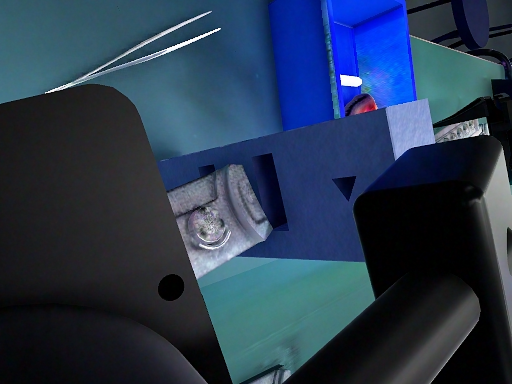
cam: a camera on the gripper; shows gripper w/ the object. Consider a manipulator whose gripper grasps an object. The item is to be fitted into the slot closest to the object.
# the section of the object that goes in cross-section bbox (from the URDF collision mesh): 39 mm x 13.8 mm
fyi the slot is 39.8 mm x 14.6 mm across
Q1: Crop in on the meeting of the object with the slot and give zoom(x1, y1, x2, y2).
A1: zoom(160, 100, 320, 260)
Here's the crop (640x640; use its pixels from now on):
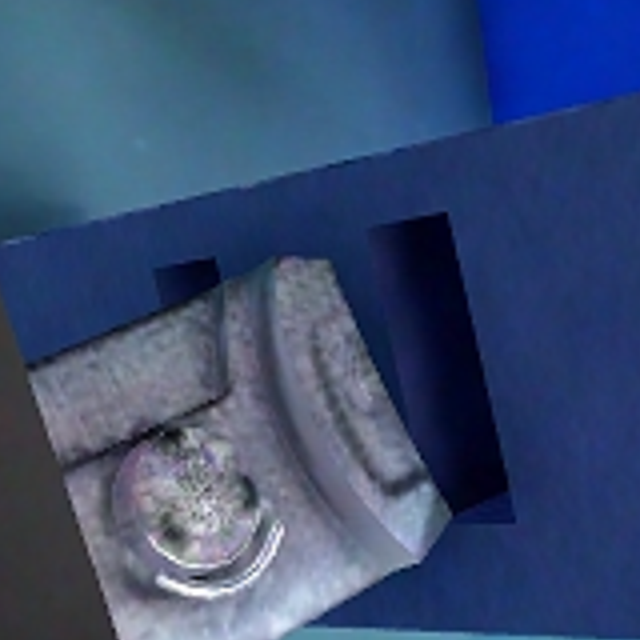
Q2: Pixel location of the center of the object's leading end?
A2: (358, 402)
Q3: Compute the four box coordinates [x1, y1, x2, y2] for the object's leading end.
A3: [259, 255, 447, 553]
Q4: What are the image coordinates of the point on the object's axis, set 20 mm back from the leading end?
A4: (233, 465)
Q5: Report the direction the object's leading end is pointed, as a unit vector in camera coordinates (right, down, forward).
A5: [0.70, -0.34, 0.63]
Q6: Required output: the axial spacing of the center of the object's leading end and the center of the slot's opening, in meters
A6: 0.0147 m
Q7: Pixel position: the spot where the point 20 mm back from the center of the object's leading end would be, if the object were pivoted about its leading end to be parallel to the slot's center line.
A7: (236, 447)
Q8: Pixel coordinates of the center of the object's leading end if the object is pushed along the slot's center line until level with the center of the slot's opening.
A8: (438, 373)
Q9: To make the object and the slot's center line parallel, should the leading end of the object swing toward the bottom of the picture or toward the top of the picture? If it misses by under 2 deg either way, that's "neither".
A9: Down
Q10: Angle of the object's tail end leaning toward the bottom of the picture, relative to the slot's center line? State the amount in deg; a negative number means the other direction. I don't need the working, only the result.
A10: 5
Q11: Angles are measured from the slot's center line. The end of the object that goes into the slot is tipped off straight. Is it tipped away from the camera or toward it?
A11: toward
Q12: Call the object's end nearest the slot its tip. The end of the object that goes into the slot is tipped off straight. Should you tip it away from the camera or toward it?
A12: away
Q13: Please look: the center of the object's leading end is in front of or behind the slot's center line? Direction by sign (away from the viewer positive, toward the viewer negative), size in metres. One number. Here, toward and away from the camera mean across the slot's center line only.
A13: 0.0003
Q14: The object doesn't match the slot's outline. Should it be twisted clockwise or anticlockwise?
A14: clockwise
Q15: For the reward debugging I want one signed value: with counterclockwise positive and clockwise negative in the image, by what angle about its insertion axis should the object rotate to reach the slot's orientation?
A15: -13°
